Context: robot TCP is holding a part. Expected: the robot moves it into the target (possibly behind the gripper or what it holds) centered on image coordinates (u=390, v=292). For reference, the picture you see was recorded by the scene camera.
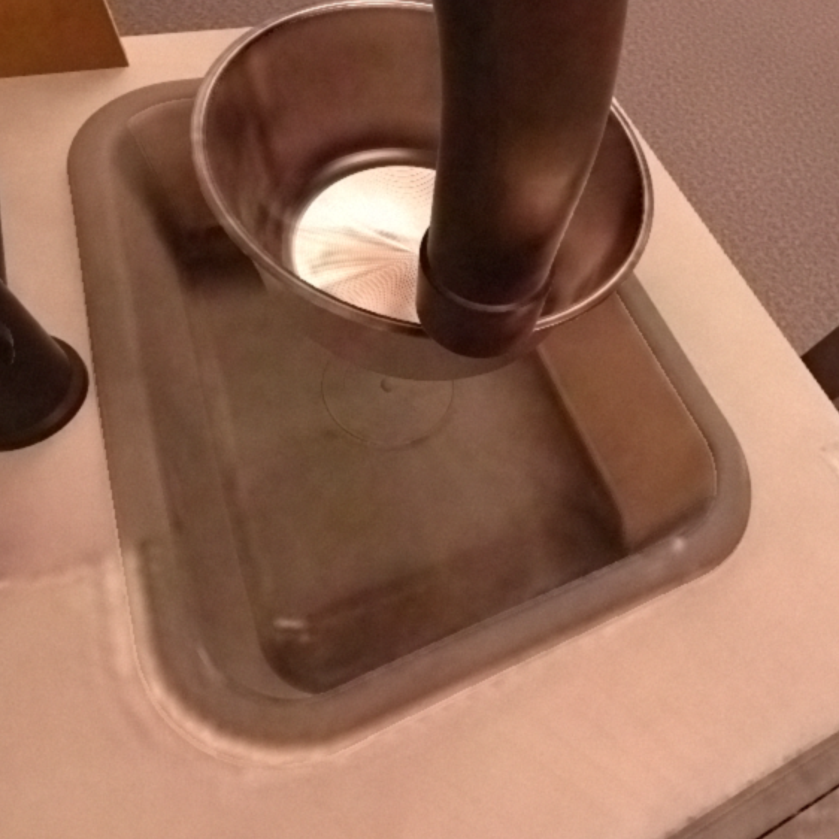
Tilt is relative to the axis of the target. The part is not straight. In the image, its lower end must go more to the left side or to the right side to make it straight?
right

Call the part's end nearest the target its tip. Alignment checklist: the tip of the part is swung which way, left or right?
left

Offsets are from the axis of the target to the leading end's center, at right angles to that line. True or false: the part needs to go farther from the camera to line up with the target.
False

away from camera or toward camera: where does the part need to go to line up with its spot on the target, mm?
toward camera, 8.5 mm

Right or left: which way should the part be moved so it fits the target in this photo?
left

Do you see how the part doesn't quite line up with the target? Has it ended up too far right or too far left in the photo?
It's ended up too far right.

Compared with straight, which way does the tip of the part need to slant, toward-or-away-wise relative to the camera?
Toward the camera
